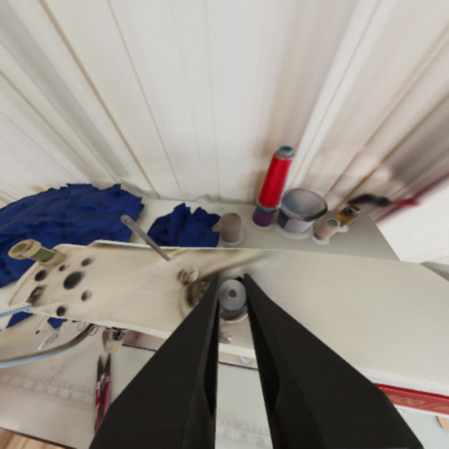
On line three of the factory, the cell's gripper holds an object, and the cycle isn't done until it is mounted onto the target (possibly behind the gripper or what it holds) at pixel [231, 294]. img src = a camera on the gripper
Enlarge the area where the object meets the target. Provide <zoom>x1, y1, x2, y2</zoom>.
<zoom>180, 230, 280, 330</zoom>
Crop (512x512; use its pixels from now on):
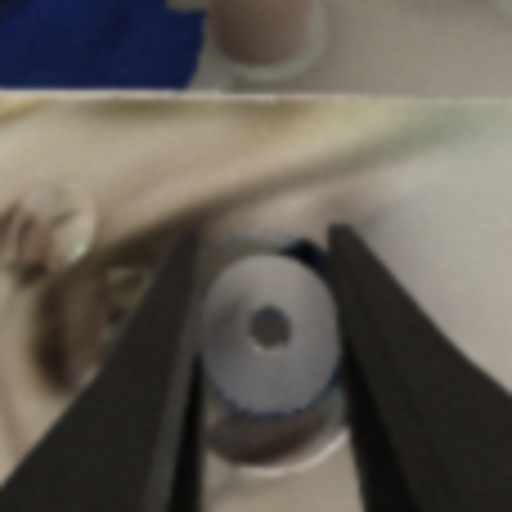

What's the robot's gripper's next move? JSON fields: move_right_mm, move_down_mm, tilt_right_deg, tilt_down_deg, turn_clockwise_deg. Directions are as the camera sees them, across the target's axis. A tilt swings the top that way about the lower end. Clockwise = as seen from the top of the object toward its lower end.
{"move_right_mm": -0.2, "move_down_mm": -1.6, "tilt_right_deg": 1, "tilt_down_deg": 3, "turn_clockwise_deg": 0}
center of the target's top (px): (267, 329)
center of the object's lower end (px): (268, 339)
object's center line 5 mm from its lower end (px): (269, 333)
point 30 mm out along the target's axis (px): (271, 294)
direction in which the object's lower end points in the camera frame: [0.04, 0.62, 0.79]

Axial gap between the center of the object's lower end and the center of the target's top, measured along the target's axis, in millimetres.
Unclear when looking along the axis: about 0 to 3 mm. A look from the side would help.
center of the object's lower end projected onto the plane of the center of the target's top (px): (268, 340)
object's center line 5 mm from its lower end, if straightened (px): (269, 335)
